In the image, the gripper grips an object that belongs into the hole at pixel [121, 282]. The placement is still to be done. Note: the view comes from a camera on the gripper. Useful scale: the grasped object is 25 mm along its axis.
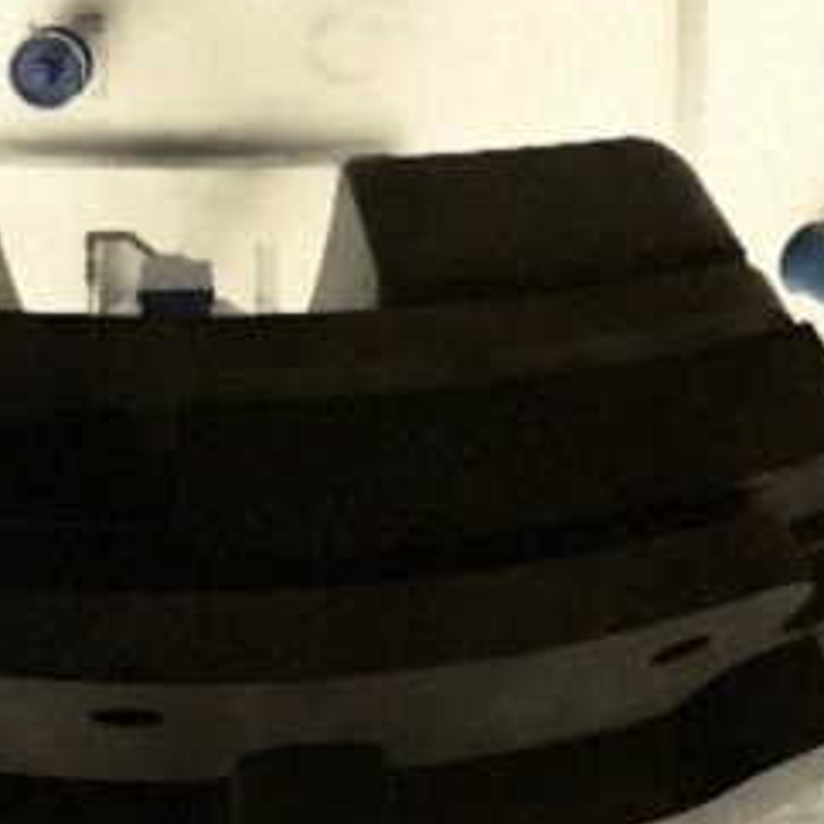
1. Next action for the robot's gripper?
Shift the object 10.7 mm left and 5.2 mm to the far side. Then push it straight in.

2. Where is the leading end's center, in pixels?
[177, 297]

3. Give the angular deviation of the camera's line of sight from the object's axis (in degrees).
19.9°

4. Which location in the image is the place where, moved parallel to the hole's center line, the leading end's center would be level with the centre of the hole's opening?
[179, 266]
